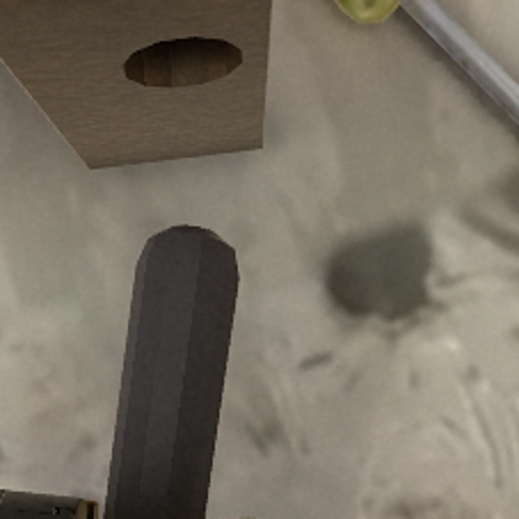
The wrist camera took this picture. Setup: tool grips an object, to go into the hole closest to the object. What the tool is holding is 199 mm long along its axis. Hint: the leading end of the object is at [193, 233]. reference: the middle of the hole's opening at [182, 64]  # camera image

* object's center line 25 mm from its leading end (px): [179, 346]
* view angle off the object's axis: 73°
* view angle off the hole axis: 70°
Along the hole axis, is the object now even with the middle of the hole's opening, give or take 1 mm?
no
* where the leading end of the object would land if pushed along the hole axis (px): [179, 73]
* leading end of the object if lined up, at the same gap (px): [196, 229]
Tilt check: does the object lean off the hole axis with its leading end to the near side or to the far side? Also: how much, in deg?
8° to the far side
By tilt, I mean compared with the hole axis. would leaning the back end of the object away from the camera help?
yes
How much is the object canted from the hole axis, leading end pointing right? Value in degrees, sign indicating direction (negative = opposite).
+12
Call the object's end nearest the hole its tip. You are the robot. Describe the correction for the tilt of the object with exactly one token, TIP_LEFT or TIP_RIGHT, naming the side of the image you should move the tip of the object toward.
TIP_LEFT
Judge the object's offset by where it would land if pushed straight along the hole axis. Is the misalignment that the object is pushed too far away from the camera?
Yes
